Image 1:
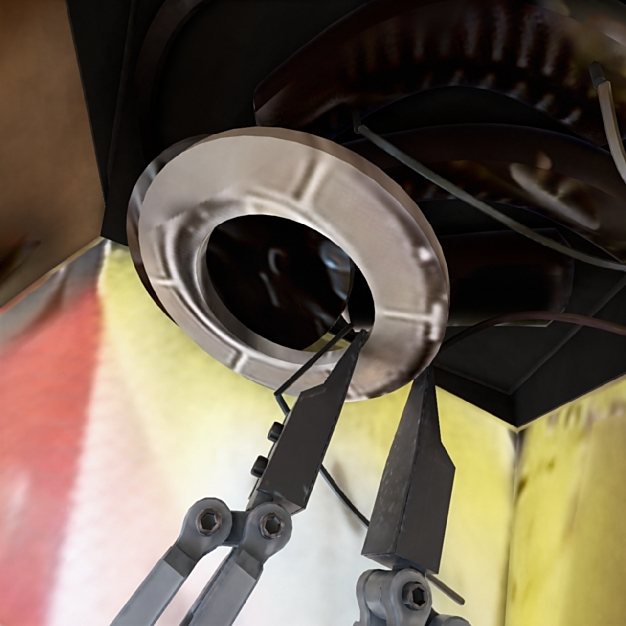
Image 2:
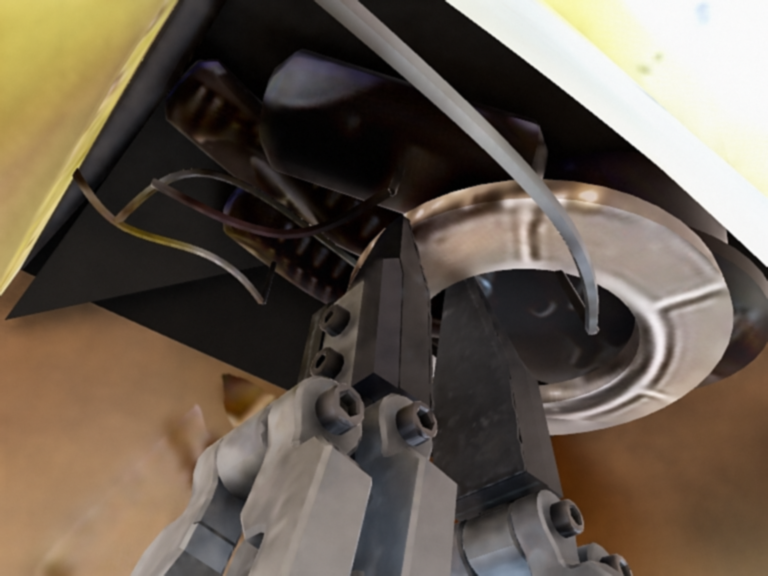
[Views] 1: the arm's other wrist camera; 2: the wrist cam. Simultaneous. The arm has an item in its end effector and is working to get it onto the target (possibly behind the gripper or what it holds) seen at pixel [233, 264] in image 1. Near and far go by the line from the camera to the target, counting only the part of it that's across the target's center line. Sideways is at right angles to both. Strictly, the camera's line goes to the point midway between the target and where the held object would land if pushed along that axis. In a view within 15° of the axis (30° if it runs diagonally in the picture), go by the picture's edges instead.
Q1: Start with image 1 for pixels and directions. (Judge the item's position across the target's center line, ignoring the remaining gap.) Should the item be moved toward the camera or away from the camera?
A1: away from the camera
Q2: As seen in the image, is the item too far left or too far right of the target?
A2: Too far right
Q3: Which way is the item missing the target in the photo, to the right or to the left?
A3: It's missing it to the right.
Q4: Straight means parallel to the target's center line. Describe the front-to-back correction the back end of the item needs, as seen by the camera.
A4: Leaning toward the camera
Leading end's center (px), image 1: [288, 287]
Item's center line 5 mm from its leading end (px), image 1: [283, 296]
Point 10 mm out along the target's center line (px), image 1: [222, 276]
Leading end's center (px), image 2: [519, 327]
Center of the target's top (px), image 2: [596, 327]
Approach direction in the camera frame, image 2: [0.29, -0.78, 0.55]
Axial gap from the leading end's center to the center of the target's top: 12.7 mm
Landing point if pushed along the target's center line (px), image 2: [525, 293]
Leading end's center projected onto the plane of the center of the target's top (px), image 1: [298, 271]
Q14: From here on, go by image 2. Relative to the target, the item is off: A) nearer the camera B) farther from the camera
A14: A
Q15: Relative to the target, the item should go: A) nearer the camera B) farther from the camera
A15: B
